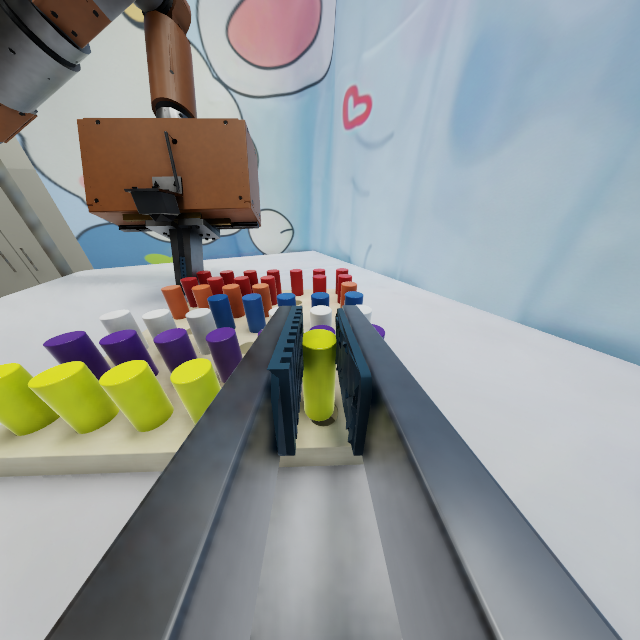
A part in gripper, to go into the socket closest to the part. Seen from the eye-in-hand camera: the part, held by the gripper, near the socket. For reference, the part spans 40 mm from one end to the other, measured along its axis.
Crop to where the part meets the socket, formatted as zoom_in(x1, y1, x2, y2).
zoom_in(240, 290, 400, 450)
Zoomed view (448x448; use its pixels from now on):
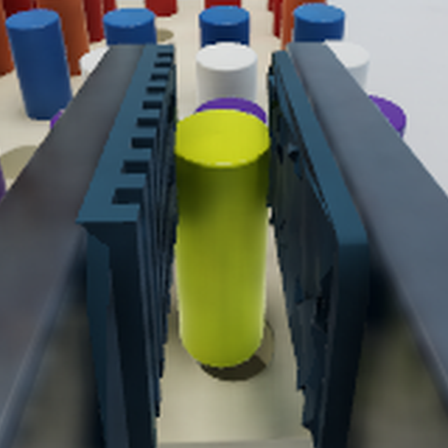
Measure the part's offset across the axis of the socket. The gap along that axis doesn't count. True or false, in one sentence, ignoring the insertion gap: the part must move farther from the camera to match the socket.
False, it must not move farther from the camera.
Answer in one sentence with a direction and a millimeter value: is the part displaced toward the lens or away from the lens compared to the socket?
It is displaced 2 mm away from the lens.
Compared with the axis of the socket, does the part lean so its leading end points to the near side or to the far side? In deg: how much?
1° to the near side
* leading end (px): (221, 330)
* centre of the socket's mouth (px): (233, 340)
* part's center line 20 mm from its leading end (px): (221, 243)
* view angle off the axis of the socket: 35°
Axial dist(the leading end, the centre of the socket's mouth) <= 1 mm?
yes
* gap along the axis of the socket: 0.0 cm
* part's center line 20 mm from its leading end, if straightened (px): (219, 245)
